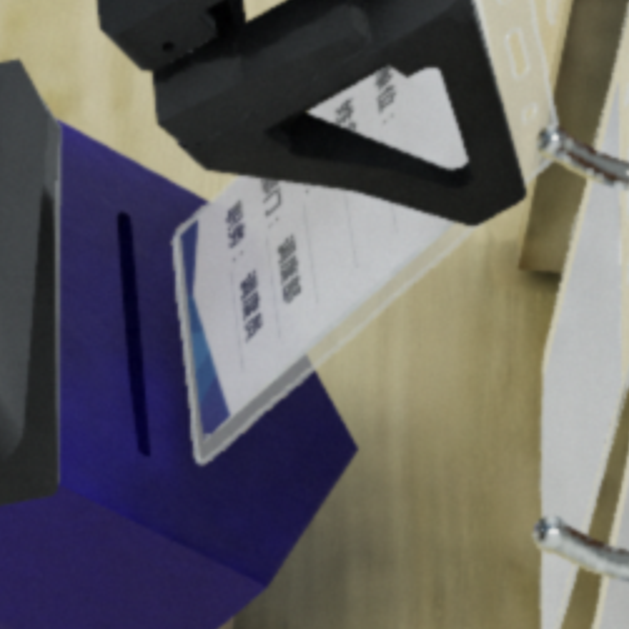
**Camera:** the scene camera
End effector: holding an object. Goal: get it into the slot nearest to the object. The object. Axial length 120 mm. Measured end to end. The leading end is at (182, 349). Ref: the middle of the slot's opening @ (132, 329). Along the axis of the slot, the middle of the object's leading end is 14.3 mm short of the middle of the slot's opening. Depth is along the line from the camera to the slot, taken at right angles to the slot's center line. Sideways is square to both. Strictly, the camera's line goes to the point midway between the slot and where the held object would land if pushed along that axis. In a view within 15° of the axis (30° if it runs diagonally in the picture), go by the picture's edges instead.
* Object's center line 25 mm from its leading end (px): (254, 287)

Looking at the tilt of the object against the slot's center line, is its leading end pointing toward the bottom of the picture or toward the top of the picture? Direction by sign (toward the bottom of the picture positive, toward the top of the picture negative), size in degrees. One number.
-0.5
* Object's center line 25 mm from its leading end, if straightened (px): (252, 286)
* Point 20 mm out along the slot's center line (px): (187, 279)
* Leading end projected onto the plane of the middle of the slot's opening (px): (143, 385)

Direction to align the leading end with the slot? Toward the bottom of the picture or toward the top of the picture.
Up

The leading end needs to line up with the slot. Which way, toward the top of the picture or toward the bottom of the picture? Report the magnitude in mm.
11 mm up

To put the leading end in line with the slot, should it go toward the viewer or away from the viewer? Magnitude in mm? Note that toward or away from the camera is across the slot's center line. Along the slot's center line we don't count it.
13 mm away

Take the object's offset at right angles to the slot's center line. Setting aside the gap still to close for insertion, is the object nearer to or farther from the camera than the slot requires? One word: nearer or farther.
nearer
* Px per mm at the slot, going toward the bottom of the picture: 4.3
